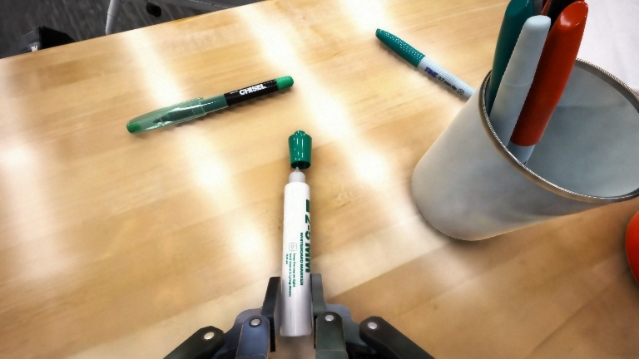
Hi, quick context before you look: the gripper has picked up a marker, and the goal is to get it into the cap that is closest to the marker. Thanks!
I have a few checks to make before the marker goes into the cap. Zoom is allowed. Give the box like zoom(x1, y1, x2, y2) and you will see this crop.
zoom(260, 140, 360, 240)
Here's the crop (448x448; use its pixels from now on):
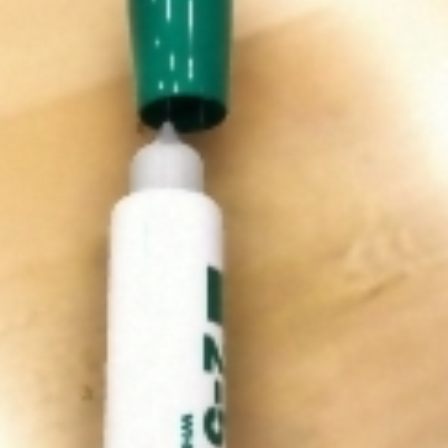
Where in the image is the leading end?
(167, 122)
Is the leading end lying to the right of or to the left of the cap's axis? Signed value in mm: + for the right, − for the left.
-3
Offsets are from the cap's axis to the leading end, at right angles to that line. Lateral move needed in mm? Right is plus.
3 mm
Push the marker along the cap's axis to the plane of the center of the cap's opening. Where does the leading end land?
(167, 119)
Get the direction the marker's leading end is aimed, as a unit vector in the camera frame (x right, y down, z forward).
[-0.03, -0.92, 0.40]
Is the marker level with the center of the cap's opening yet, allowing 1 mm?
yes
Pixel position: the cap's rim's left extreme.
(140, 115)
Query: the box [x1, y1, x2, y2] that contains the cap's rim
[141, 95, 224, 132]
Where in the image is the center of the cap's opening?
(183, 114)
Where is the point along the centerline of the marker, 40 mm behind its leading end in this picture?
(166, 360)
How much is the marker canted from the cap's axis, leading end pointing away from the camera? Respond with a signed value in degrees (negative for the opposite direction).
+0.7
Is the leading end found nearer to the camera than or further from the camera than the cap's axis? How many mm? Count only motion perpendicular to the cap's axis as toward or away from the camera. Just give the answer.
further, 2 mm
